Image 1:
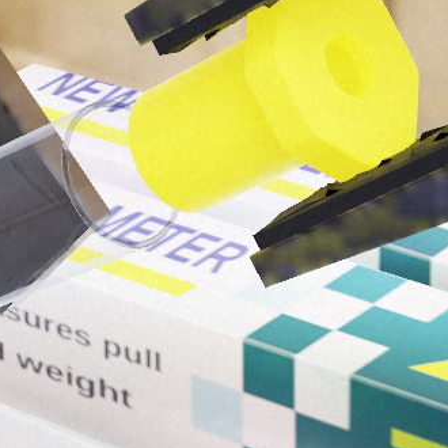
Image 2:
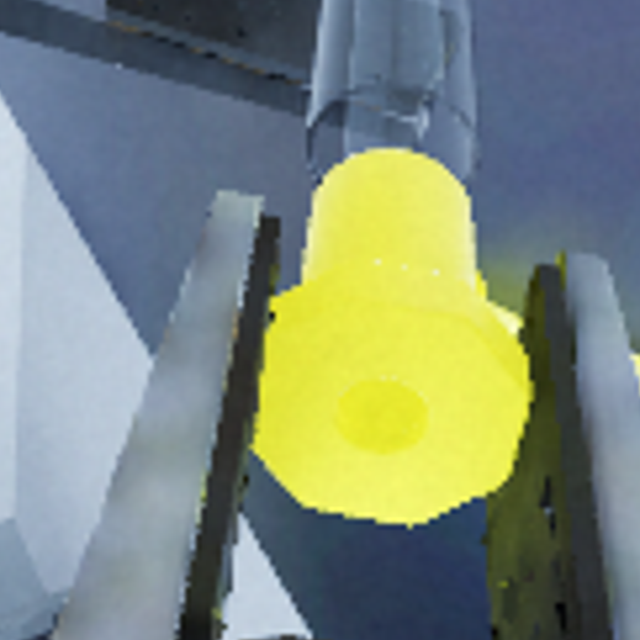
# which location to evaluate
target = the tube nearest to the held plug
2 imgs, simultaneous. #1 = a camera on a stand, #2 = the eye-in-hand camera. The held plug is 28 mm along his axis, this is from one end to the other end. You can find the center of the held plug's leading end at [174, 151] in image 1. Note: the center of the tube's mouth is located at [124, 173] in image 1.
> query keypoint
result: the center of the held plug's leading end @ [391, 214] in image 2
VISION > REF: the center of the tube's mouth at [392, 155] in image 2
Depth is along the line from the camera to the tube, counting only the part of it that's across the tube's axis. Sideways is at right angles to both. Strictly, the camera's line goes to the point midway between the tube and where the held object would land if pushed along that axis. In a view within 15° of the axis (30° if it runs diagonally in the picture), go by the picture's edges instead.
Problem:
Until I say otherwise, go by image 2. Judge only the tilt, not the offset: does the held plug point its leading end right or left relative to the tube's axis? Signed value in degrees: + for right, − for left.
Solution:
+0.7

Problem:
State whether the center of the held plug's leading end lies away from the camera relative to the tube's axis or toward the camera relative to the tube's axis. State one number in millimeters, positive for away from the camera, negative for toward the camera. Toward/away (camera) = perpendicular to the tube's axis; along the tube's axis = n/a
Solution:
0

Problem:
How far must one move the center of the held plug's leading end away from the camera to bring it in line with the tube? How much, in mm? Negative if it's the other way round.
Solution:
0

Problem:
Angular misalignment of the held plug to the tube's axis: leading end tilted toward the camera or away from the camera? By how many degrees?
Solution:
Away, 6.3°

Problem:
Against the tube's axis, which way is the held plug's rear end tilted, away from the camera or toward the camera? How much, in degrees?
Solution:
Toward, 6.3°
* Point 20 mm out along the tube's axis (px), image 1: [233, 125]
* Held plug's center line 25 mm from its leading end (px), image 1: [327, 75]
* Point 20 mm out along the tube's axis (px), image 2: [388, 290]
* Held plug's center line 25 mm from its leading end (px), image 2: [383, 388]
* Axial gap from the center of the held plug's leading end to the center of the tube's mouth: 9 mm
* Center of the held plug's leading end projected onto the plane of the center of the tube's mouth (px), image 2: [392, 155]
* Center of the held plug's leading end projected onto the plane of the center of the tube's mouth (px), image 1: [124, 173]
